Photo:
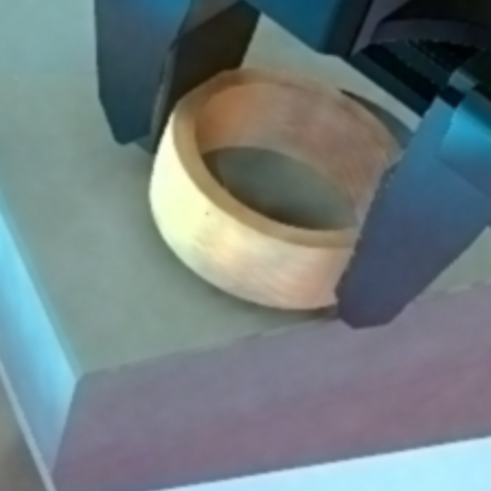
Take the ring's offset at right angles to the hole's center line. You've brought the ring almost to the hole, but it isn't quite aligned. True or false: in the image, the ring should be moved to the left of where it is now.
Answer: False
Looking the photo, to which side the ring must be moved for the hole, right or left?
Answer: Right
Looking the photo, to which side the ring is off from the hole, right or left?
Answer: Left
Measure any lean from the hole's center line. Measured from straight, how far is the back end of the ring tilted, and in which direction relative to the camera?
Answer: 4°, away from the camera
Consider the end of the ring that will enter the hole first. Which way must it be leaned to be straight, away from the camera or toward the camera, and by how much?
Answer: Away from the camera, 4°
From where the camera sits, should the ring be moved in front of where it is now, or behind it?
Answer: behind
